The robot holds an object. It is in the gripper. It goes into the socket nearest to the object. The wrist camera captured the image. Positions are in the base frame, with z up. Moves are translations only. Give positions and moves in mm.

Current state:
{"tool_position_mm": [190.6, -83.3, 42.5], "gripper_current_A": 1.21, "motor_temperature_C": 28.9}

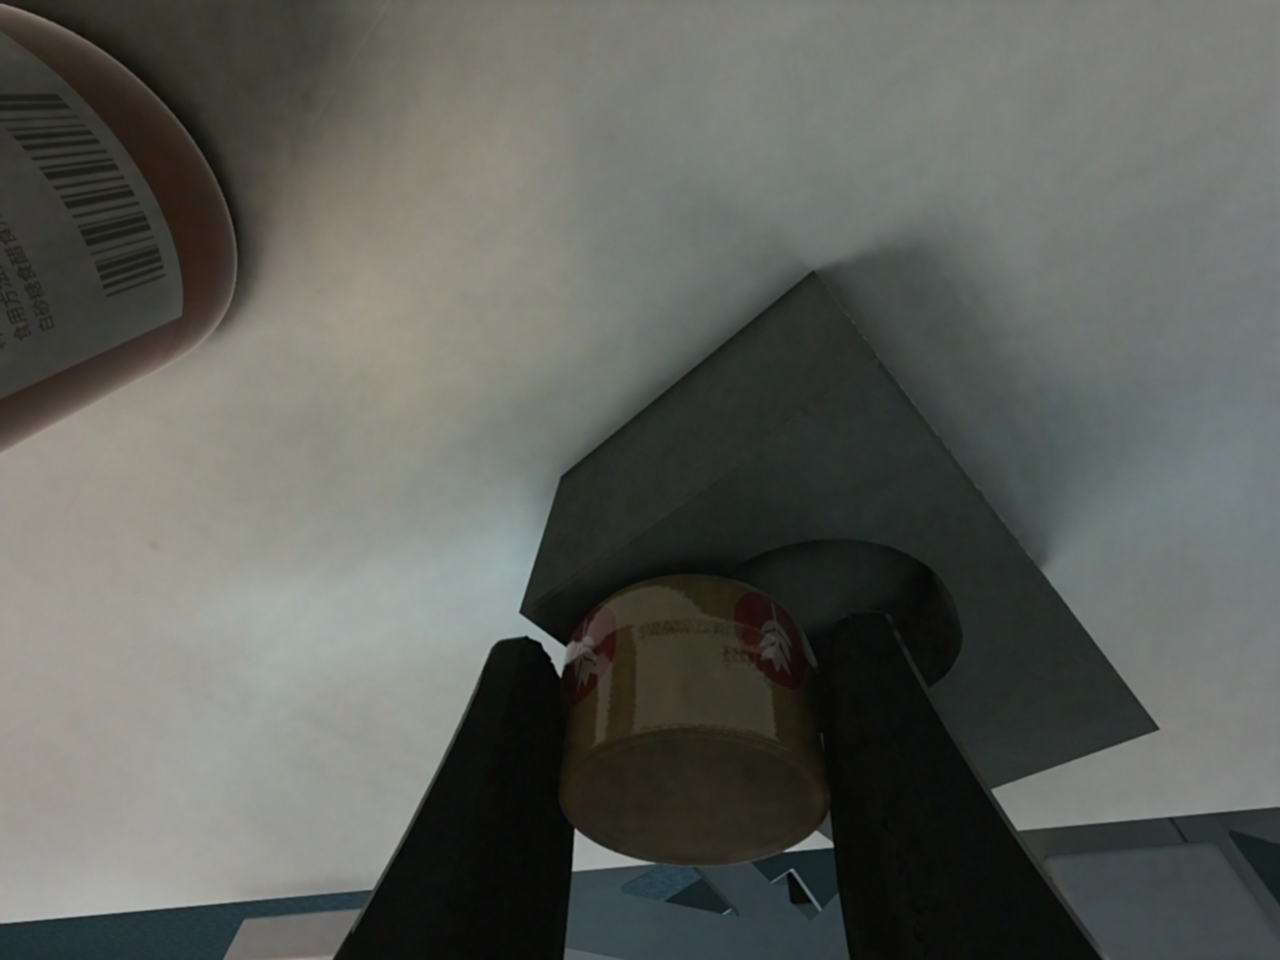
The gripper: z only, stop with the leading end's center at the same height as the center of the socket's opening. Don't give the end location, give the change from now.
[0.0, 0.0, -1.5]
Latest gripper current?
1.21 A
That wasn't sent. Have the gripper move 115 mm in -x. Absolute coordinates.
[75.6, -83.3, 42.5]
